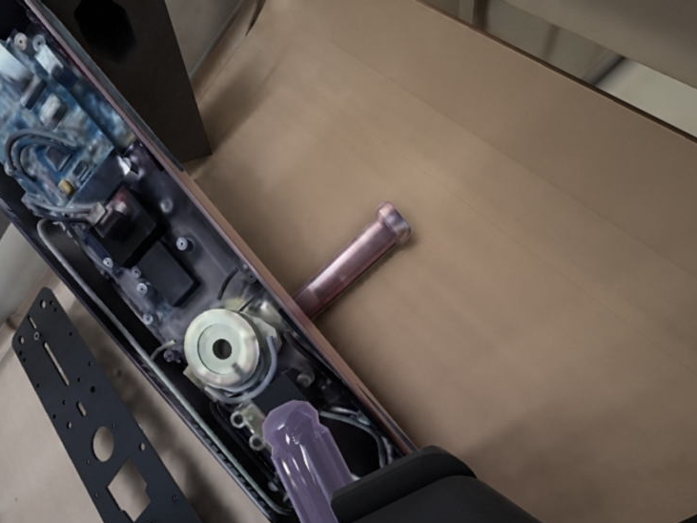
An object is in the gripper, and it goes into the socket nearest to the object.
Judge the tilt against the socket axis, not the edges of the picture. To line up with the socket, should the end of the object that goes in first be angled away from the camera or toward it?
away
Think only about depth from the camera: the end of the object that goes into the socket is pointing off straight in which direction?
Toward the camera
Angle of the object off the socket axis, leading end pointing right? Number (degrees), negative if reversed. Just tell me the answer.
-1.2
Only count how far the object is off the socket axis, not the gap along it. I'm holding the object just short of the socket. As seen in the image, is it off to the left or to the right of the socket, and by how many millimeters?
To the right, 1.3 mm
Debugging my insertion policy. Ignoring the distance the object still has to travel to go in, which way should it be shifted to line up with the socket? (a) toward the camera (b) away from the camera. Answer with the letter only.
a
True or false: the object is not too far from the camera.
False
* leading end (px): (281, 406)
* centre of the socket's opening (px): (107, 30)
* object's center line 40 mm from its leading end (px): (329, 505)
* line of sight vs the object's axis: 84.9°
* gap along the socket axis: 241.9 mm
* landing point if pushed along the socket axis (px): (112, 36)
